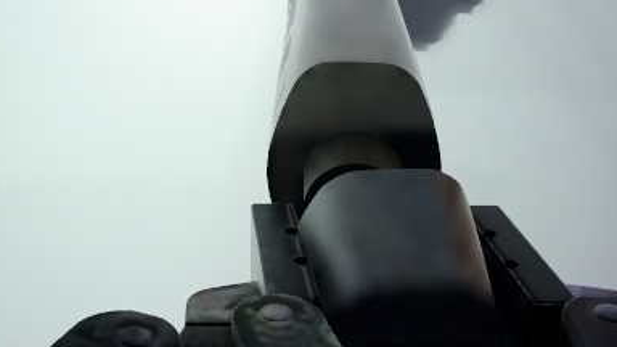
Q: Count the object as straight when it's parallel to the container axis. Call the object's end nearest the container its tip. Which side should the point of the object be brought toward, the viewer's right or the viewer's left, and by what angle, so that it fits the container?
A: The viewer's right, 4.7°
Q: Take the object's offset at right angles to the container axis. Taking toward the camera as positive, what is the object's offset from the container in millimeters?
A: -6.0 mm
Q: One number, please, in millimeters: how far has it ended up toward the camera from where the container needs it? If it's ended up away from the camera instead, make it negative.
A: -6.0 mm
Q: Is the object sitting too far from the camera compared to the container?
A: Yes
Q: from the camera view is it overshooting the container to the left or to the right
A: to the right
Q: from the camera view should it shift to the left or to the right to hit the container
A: to the left
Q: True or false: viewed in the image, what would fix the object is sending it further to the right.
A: False
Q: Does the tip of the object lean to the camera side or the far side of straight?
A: It leans to the camera side, by 17.0°.
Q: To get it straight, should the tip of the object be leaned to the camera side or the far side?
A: Lean it 17.0° to the far side.
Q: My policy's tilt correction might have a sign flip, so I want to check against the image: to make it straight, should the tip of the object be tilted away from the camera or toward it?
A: The tip should be tilted away from the camera.
